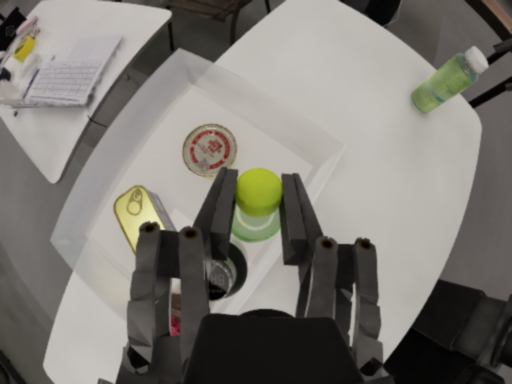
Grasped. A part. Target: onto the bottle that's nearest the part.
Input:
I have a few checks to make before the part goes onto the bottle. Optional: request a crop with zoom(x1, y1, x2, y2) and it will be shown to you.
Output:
zoom(190, 160, 290, 260)
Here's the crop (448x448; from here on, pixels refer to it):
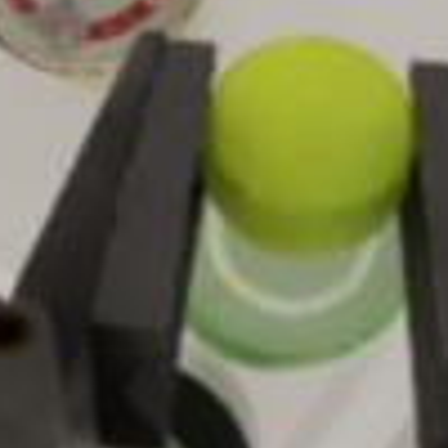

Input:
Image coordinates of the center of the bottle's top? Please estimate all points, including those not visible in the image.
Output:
[295, 225]

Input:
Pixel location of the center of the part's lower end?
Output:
[305, 164]

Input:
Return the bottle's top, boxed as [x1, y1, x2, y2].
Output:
[218, 149, 372, 301]

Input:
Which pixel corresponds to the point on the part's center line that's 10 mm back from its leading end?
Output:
[310, 130]

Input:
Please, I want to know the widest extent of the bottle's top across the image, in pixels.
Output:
155 px

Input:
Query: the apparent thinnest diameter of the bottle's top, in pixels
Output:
152 px

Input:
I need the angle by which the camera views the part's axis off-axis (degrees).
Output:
29 deg

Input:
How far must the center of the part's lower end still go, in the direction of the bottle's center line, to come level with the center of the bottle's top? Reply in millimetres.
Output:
Unclear from nearly end-on: probably 5 to 23 mm. A look from the side would help.

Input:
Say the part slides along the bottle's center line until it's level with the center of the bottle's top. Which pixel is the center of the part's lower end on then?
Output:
[301, 175]

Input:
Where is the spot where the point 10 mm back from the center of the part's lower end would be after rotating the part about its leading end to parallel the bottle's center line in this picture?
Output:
[307, 157]

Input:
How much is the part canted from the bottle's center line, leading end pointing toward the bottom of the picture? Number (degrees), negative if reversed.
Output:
23

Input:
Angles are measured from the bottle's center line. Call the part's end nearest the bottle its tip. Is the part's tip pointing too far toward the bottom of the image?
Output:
Yes

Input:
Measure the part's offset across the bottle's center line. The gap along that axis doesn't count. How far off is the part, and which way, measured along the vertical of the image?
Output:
8 mm toward the top
